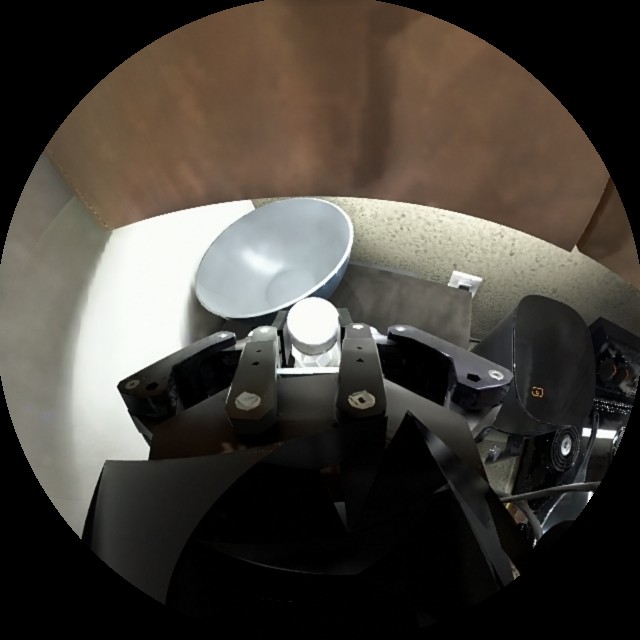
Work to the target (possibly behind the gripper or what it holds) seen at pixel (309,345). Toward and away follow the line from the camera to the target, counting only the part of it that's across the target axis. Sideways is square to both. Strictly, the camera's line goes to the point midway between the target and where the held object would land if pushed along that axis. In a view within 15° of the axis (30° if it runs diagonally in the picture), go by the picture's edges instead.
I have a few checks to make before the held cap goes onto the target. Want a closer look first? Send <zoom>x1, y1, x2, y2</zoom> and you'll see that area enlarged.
<zoom>250, 290, 350, 390</zoom>
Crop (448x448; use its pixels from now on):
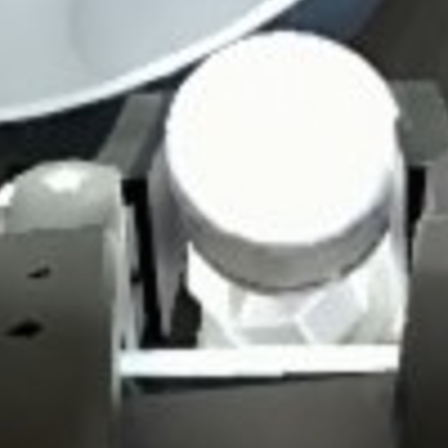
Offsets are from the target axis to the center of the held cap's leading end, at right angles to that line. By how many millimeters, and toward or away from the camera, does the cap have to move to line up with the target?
2 mm toward the camera.
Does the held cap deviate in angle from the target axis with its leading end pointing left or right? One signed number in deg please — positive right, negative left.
-6
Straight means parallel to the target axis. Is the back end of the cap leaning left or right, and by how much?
Right, 6°
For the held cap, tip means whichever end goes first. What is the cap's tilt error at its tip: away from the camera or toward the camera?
The tip is off by 14° away from the camera.
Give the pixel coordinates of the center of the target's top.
(264, 249)
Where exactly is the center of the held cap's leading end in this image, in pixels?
(286, 192)
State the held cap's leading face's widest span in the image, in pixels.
217
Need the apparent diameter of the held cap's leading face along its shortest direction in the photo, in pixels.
203
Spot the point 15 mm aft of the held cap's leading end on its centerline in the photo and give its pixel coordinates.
(283, 157)
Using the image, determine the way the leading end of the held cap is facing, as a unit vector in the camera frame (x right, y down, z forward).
[0.01, 0.36, 0.93]
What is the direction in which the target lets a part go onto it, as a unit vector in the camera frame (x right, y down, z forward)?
[0.21, 0.49, 0.84]
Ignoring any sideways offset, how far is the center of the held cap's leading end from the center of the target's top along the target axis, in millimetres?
8 mm
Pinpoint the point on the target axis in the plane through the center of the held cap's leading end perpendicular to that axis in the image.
(250, 226)
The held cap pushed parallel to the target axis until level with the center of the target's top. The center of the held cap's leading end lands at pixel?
(300, 216)
